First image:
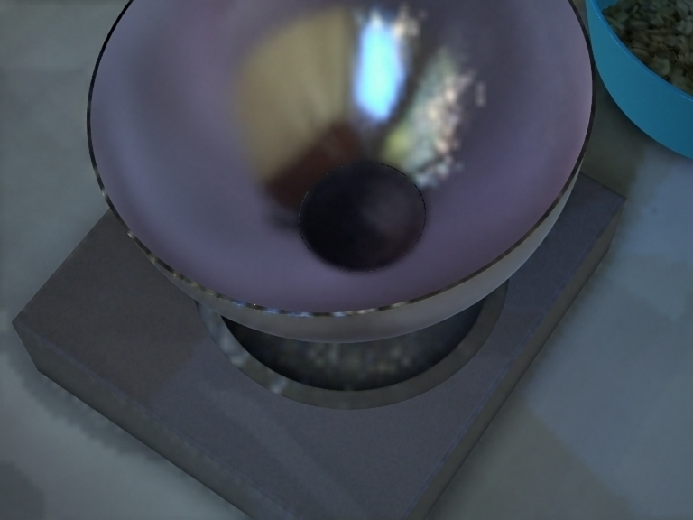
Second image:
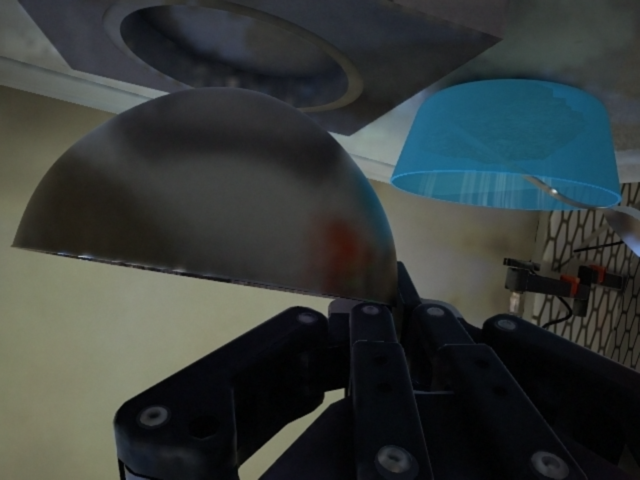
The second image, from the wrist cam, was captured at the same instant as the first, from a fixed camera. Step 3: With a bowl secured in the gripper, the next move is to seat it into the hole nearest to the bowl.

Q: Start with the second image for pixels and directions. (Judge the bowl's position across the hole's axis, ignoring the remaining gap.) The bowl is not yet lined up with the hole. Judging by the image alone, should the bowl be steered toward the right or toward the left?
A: Toward the left
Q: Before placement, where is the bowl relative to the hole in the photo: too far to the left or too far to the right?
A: It's too far to the right.
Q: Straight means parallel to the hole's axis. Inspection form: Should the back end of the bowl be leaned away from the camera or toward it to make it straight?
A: The back end should be leaned 6° away from the camera.
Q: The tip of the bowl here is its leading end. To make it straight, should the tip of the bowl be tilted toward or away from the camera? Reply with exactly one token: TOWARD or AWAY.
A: TOWARD
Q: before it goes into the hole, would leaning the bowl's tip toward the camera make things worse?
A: no
